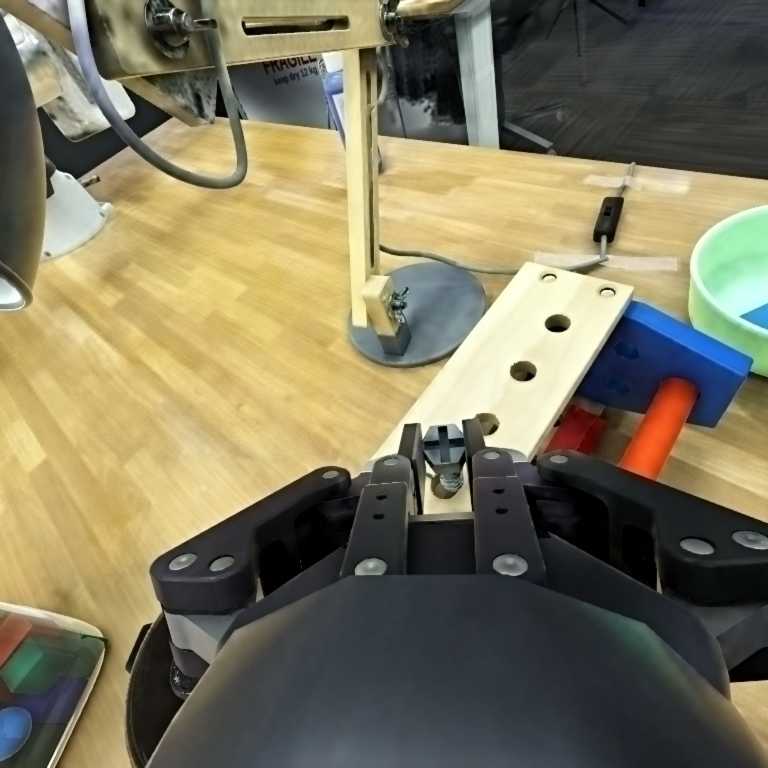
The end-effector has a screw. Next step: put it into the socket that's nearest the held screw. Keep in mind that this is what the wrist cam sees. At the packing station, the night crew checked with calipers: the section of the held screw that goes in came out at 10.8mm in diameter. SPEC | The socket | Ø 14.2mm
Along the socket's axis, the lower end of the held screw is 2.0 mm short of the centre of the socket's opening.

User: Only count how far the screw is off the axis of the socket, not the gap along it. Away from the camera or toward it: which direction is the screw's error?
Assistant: Toward the camera.

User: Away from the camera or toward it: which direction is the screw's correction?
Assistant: Away from the camera.

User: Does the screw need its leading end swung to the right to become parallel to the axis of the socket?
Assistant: yes

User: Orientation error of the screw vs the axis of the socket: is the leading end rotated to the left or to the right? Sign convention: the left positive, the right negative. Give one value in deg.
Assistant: 2.1

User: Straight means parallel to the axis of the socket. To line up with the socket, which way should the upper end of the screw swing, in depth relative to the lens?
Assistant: Away from the lens

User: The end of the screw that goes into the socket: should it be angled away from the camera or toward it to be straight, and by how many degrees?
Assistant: Toward the camera, 6.6°

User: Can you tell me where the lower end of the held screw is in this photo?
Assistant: (453, 484)

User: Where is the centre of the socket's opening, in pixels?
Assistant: (444, 484)

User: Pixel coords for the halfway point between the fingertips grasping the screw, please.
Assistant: (443, 445)

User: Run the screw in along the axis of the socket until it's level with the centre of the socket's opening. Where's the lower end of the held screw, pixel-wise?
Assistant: (453, 486)

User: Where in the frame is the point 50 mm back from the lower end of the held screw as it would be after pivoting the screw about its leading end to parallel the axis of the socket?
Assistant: (435, 434)
